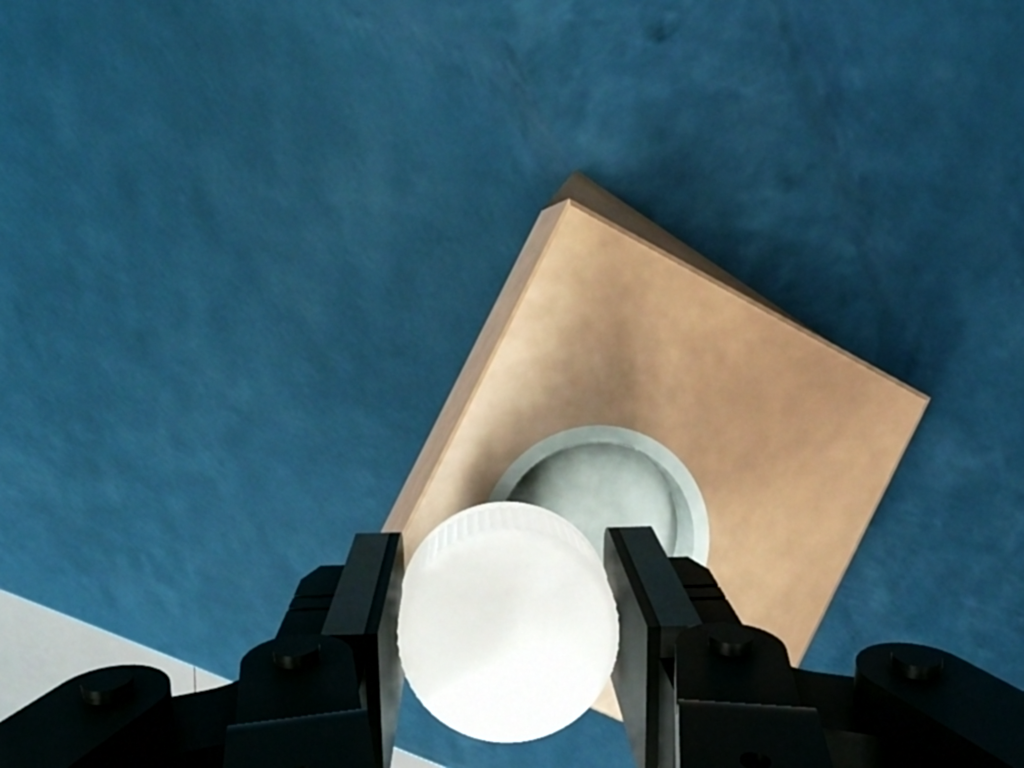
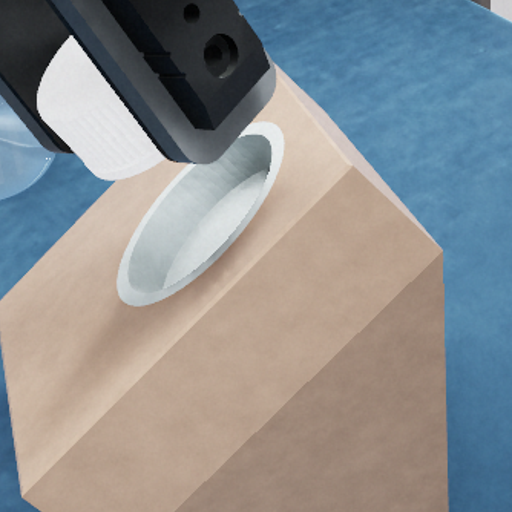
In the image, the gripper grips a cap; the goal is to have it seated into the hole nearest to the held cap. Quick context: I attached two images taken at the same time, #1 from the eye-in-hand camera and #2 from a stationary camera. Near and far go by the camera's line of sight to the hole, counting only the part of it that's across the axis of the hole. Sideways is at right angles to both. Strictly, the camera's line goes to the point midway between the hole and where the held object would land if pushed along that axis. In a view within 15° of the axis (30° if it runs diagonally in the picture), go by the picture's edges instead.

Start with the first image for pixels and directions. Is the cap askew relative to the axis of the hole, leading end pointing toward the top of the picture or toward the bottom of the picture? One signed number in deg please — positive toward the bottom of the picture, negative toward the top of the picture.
-1
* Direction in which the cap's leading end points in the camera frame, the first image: [-0.05, -0.10, 0.99]
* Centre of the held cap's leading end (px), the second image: (162, 106)
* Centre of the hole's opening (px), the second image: (198, 212)
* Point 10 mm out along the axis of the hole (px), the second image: (159, 178)
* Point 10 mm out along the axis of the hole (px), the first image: (611, 557)
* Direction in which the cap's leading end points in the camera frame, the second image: [0.62, 0.61, 0.49]
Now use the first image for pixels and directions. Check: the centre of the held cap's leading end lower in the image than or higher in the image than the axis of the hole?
Lower
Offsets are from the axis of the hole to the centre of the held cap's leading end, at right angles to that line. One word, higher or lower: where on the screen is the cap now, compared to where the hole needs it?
lower
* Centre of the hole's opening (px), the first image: (596, 543)
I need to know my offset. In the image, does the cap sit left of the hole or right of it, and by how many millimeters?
Left of it, 21 mm
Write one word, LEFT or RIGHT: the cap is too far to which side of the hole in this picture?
LEFT
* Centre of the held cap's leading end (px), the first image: (505, 604)
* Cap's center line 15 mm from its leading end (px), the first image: (509, 638)
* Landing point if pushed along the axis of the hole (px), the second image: (264, 199)
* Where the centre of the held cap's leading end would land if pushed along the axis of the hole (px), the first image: (480, 564)
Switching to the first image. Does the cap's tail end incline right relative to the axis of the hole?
No
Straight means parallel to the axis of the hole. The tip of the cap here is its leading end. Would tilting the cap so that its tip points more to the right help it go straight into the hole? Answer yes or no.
no
